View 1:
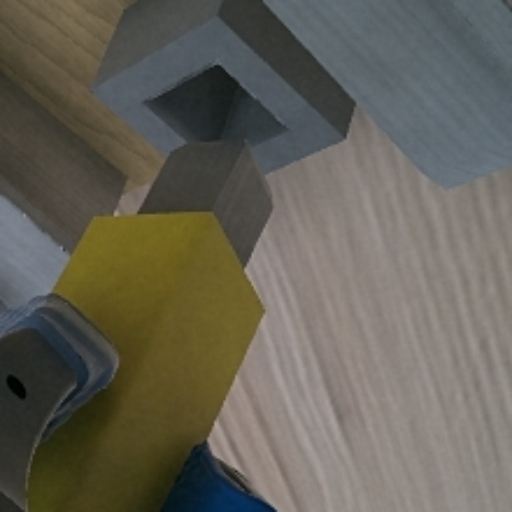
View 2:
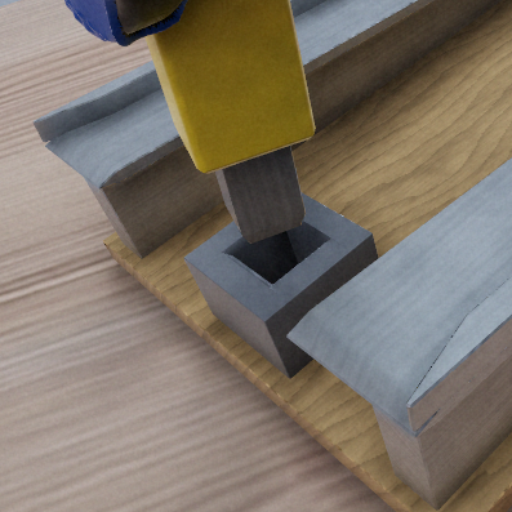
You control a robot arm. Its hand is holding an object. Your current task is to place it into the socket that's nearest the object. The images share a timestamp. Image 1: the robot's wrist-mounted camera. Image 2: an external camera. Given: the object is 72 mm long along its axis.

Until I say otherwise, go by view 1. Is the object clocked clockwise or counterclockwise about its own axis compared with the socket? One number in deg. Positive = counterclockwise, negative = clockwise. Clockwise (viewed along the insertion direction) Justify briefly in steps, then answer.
Across its leading end, its midline runs from (196, 167) to (262, 163)
Matched to the socket, that would run from (203, 176) to (256, 154)
So it's rolled about 19° clockwise
Final answer: -19
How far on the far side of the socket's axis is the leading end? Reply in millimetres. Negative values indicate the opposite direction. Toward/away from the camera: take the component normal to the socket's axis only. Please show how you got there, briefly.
View 1: leading end at (229, 165), socket at (214, 115)
View 2: leading end at (268, 222), socket at (275, 245)
Let g be the gap along the axis, d the offset away from view 1's camera, and s the offset to the right in view 1
s ≈ 4.4 mm
In view 1 it looks 5.9 mm out along the axis: 0.76 g + 0.65 d - 0.01 s = 5.9
In view 2 it looks 0.3 mm across the axis (right is positive): -0.85 d - 0.53 s = 0.3
Solving: g = 10.5 mm, d = -3.1 mm
Final answer: -3.1
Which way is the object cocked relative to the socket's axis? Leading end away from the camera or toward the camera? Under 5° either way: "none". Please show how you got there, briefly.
If it were straight, the object would be seen about 51° from end-on
It's seen about 49° from end-on
Its back end leans 51 - 49 = 2° toward the camera, so its leading end points away from the camera
Final answer: none
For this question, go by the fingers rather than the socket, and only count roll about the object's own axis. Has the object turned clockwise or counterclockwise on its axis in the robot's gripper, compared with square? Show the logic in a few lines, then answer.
Across its leading end, its midline runs from (196, 167) to (262, 163)
Square in the fingers, that would run from (204, 177) to (255, 152)
So it's rolled about 22° clockwise
Final answer: Clockwise
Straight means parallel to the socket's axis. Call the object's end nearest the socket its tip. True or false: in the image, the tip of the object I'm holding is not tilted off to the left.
True
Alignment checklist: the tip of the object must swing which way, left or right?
left
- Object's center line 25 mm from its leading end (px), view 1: (163, 295)
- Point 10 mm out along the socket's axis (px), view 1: (196, 165)
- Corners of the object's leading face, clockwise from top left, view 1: (182, 139), (248, 134), (276, 191), (211, 194)
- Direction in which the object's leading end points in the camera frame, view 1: [0.41, -0.76, 0.51]
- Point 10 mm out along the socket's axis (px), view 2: (261, 208)
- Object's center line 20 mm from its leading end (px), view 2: (242, 126)
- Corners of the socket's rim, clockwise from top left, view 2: (224, 251), (280, 209), (327, 238), (269, 284)
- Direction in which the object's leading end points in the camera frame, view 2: [0.16, 0.76, 0.63]
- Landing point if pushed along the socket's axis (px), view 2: (283, 261)
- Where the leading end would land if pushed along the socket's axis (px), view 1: (247, 111)
